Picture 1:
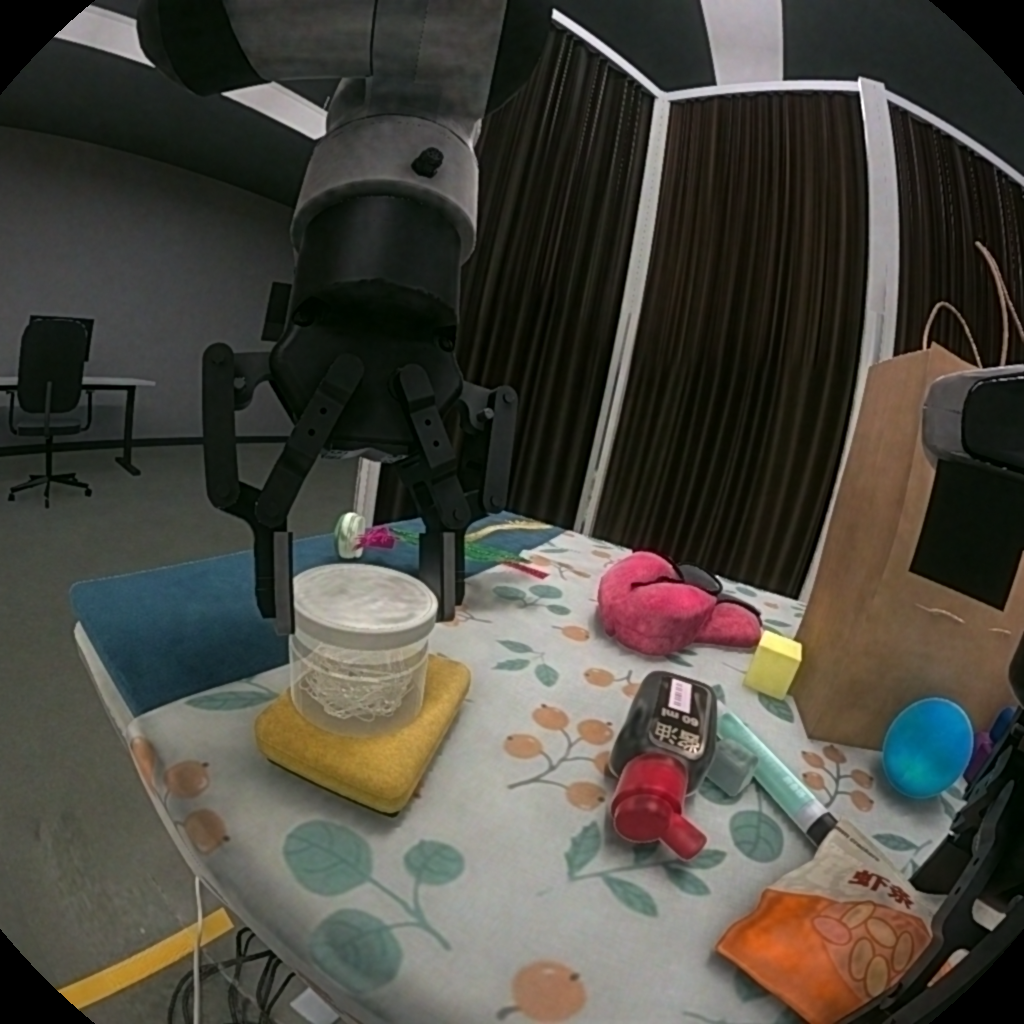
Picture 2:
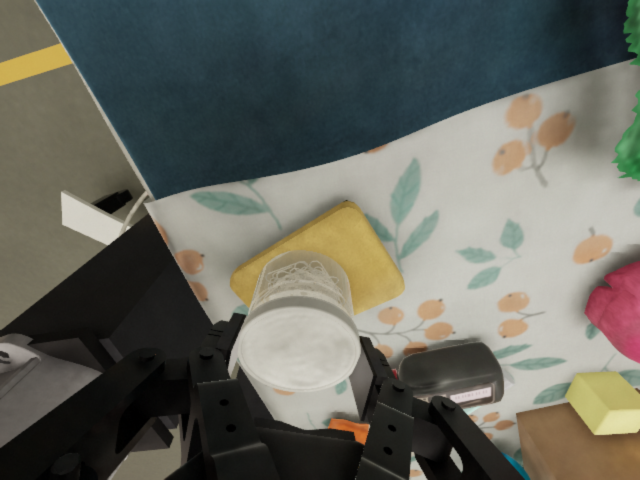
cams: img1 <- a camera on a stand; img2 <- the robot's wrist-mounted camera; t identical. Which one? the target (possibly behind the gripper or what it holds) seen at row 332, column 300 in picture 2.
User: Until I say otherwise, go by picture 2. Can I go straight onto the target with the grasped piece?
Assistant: Yes. It's lined up and straight, so slide it straight on.
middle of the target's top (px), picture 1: (360, 624)
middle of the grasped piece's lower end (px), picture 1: (361, 610)
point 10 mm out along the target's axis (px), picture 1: (361, 603)
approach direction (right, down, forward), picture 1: [-0.19, 0.96, 0.22]
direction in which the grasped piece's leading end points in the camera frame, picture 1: [-0.19, 0.96, 0.22]
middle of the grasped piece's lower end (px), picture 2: (299, 341)
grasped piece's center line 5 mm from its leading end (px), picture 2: (299, 349)
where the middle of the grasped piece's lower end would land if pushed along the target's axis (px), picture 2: (300, 331)
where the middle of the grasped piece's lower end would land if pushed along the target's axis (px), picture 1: (360, 624)
